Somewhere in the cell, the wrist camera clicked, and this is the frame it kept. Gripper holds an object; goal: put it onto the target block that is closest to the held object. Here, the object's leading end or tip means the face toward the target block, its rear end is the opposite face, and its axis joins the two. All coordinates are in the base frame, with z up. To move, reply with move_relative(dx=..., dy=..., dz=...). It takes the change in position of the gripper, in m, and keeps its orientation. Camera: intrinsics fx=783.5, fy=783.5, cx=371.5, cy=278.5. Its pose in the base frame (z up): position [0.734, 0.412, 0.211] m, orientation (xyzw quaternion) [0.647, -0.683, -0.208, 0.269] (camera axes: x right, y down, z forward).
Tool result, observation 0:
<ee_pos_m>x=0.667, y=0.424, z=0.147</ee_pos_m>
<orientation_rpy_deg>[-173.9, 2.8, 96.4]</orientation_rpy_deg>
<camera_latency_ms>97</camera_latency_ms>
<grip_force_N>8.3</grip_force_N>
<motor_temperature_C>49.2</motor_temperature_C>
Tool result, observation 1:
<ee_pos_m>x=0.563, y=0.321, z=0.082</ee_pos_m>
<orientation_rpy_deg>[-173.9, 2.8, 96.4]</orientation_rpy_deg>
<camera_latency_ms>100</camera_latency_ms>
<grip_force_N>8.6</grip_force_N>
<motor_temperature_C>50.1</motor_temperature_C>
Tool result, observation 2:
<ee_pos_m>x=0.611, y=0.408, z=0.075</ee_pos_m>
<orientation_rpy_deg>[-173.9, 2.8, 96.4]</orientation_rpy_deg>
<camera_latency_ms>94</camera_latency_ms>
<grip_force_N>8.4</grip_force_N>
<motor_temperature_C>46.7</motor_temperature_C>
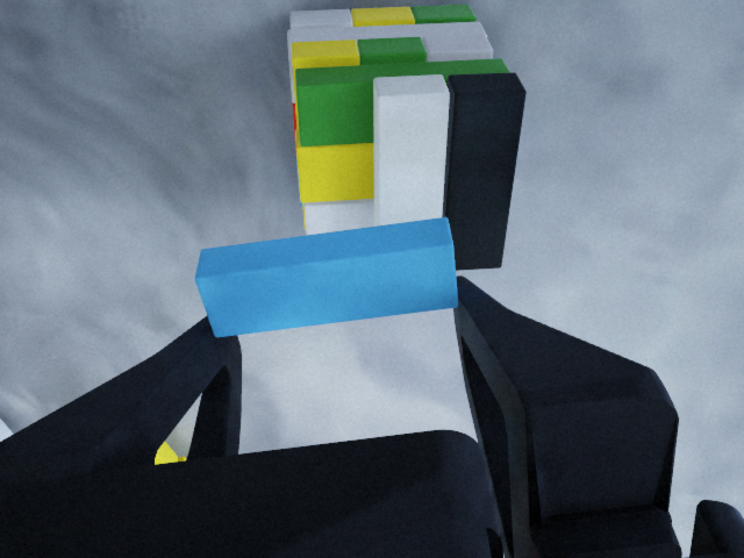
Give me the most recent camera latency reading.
94 ms

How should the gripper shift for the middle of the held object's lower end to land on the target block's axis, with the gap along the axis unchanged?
move_relative(dx=-0.003, dy=-0.004, dz=0.000)
